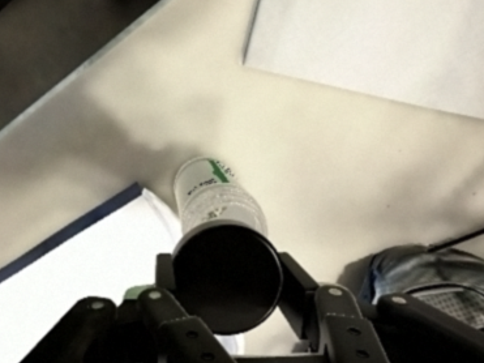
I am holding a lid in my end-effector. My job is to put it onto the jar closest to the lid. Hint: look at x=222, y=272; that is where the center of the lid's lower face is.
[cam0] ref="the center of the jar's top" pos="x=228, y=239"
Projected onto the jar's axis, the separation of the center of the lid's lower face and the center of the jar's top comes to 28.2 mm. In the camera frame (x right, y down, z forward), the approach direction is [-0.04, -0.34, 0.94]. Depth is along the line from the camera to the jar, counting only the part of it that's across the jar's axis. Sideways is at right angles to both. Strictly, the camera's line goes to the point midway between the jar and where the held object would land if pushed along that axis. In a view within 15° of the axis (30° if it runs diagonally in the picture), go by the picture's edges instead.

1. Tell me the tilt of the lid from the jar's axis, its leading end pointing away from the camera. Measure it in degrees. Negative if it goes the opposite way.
11.0

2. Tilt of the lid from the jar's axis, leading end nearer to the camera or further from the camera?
further

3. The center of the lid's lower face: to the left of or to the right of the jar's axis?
left

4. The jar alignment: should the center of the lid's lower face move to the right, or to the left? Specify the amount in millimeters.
8.9 mm right
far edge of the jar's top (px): x=241, y=271
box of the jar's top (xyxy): [188, 201, 268, 274]
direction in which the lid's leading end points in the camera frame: [-0.02, -0.16, 0.99]
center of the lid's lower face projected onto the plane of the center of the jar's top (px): x=213, y=245
